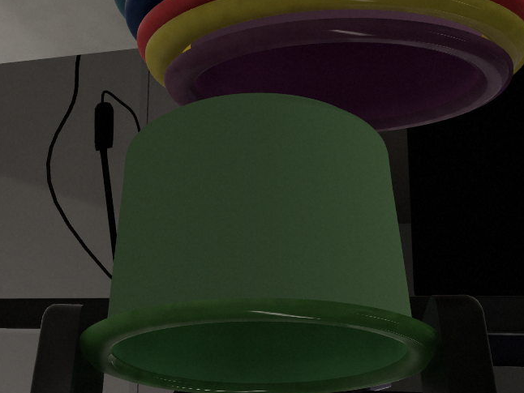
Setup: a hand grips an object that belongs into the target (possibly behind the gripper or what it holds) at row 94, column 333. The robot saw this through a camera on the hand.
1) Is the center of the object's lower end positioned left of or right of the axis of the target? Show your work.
Leading end at (255, 151), target at (333, 94)
Gap along the axis ≈ 10.0 mm
Pushed straight in, it lands at (255, 96)
Its miss has a component of 77.9 px left
Scale that way ≈ 5.73 px/mm
Offset = 77.9 / 5.73 = 13.6 mm
So: left
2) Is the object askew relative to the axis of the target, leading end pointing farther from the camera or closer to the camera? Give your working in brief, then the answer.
If it were straight, the object would be seen about 77° from end-on
It's seen about 63° from end-on
Its tail end leans 77 - 63 = 14° closer to the camera, so its leading end points farther from the camera
So: farther
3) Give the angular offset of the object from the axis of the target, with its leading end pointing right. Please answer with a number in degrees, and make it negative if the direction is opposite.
-2
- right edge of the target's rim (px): (480, 92)
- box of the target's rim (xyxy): [192, 45, 481, 130]
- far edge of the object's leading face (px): (261, 200)
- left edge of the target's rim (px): (192, 97)
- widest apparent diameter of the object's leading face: 248 px
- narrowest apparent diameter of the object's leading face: 113 px
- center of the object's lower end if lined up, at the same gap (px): (334, 150)
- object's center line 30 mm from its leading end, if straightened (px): (254, 327)
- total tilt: 14°
